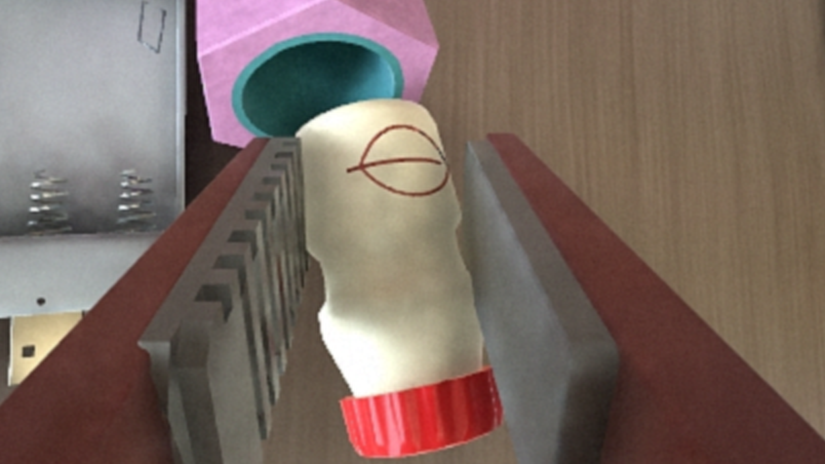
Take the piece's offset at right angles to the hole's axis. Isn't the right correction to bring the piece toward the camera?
Yes
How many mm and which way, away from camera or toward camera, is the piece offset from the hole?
4 mm away from the camera.
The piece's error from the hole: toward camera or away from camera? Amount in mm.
Away from camera, 4 mm.
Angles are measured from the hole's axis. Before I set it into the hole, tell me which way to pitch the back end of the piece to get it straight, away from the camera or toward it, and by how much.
Toward the camera by 10°
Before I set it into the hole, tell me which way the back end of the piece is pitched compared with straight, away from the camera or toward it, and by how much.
Away from the camera by 10°
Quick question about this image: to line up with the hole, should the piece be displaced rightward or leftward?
It should be displaced leftward.
